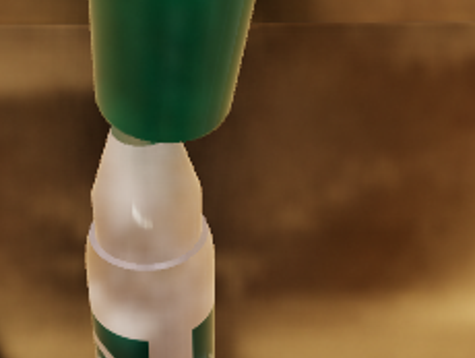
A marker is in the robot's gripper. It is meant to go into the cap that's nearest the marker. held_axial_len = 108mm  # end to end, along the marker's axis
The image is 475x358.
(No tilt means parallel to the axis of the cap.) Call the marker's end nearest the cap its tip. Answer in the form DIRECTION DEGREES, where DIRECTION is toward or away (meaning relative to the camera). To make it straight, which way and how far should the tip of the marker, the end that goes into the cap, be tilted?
toward 5
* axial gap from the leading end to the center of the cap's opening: 0.0055 m
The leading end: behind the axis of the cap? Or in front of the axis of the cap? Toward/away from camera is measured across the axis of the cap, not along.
behind
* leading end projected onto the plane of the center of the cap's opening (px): (144, 91)
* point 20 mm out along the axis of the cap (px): (153, 221)
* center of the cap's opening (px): (163, 100)
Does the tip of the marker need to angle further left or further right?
Further right
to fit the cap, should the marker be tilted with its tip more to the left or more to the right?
right
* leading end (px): (142, 127)
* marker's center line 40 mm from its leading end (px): (155, 351)
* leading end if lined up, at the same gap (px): (160, 136)
